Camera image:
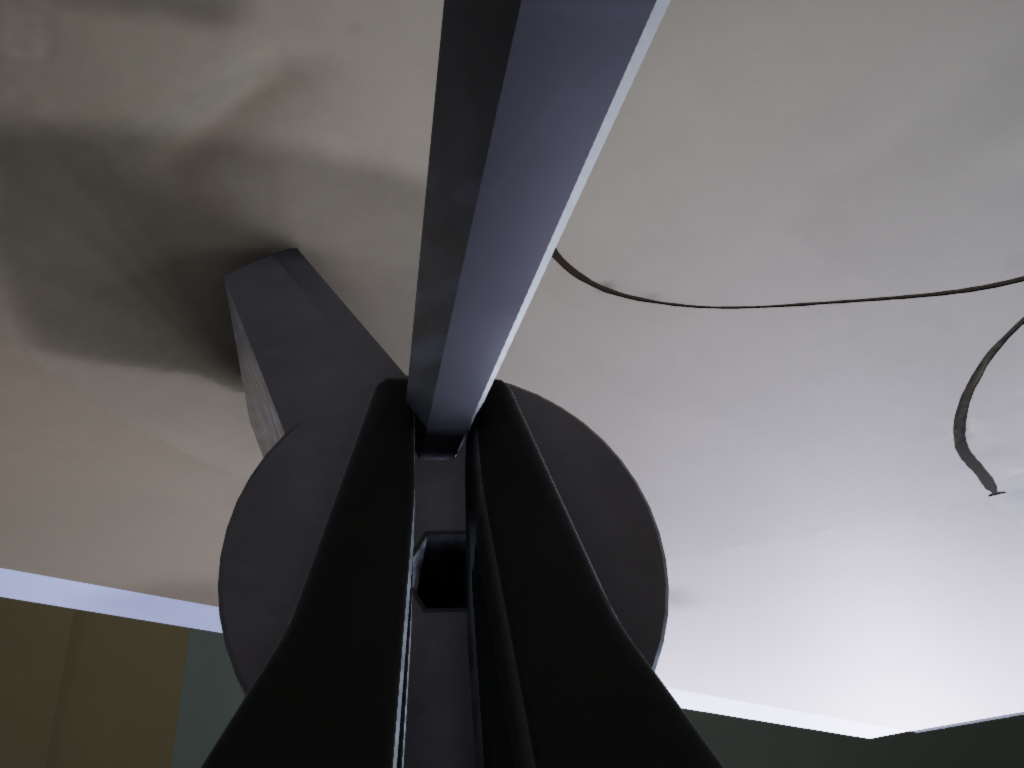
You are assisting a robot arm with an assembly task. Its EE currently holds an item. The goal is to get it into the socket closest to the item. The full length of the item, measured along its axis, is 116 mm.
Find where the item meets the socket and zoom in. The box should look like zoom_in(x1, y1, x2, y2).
zoom_in(140, 148, 760, 768)
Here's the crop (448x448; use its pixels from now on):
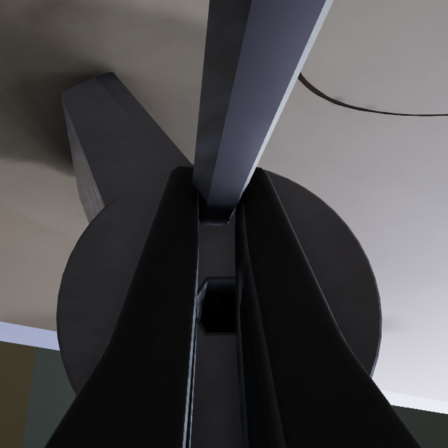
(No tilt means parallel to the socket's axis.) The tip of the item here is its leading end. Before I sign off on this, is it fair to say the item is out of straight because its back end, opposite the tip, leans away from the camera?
No
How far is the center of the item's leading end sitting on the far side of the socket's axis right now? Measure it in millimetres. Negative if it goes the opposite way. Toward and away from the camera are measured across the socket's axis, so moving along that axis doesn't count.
+5.3
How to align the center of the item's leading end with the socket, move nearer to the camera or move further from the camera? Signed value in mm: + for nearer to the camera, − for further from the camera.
+5.3
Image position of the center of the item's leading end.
(214,204)
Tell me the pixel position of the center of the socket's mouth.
(223,305)
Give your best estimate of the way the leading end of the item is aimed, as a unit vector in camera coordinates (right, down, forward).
[-0.11, 0.20, 0.97]
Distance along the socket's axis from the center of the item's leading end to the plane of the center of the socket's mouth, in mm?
27.8 mm
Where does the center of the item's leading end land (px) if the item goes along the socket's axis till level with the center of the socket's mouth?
(203,271)
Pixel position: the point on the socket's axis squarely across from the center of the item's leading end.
(239,244)
